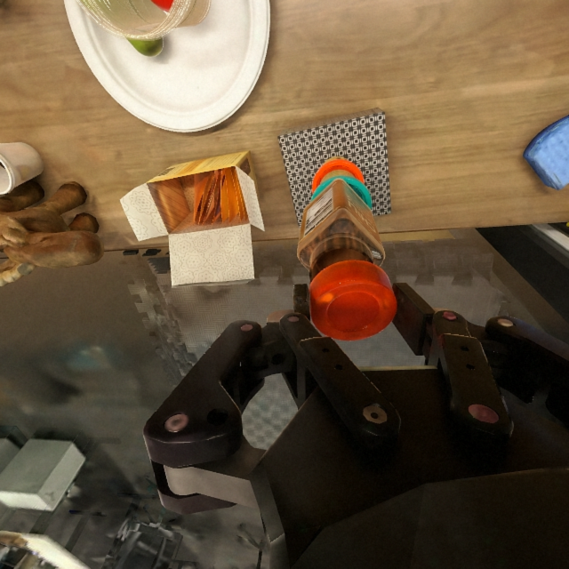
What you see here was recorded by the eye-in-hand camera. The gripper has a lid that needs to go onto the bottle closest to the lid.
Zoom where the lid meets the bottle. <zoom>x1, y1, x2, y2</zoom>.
<zoom>250, 220, 400, 370</zoom>
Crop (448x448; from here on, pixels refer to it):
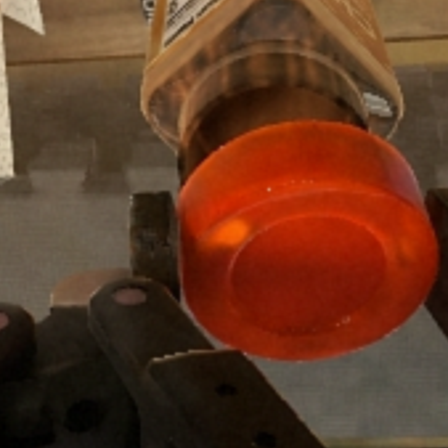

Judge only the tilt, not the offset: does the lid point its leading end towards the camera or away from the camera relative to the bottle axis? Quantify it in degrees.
towards, 7°

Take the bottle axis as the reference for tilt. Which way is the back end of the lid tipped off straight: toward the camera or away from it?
The back end is tipped away from the camera.

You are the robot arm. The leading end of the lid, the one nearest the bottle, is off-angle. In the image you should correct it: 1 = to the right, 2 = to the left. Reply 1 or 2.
1

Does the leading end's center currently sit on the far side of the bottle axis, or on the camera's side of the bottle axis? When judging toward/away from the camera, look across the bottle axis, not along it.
far side

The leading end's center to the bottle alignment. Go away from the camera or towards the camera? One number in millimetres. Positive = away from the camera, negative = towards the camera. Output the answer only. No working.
-4.2

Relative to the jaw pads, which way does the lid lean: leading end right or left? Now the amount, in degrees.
0°
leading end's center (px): (295, 219)
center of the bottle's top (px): (274, 166)
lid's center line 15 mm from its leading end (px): (309, 278)
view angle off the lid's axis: 42°
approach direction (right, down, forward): [0.11, -0.55, 0.83]
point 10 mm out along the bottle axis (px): (276, 195)
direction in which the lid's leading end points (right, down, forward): [0.00, -0.64, 0.77]
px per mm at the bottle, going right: 5.3
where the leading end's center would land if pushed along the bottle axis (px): (291, 183)
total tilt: 9°
